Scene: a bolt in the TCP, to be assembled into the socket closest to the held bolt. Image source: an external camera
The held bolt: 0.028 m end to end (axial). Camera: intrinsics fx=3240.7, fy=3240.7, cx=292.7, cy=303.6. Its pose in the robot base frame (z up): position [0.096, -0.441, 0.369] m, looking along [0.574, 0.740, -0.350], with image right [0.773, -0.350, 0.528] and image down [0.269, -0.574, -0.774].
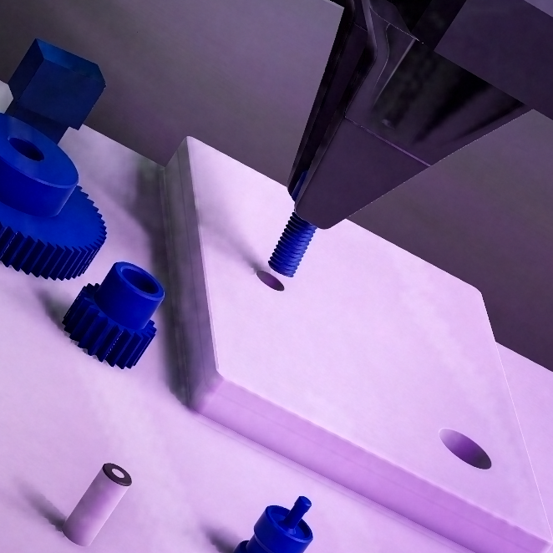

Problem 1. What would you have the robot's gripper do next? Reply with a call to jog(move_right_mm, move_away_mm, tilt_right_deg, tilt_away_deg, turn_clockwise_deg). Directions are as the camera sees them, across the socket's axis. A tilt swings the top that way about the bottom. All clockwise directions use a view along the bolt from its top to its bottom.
jog(-0.6, -0.4, 7, -3, 0)
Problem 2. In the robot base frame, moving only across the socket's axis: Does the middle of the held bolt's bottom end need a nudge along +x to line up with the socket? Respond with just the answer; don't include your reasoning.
no
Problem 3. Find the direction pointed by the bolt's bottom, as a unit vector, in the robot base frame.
[0.06, -0.12, -0.99]
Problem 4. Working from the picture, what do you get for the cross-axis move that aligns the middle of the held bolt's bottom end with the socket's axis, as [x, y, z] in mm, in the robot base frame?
[-0.8, 0.0, 0.0]
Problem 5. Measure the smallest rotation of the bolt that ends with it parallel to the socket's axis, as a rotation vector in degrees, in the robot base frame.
[7, 3, 0]
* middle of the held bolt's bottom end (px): (280,269)
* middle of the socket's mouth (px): (270,280)
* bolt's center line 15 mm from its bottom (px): (303,223)
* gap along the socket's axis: 4 mm
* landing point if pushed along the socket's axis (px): (272,281)
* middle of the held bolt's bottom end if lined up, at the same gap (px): (278,269)
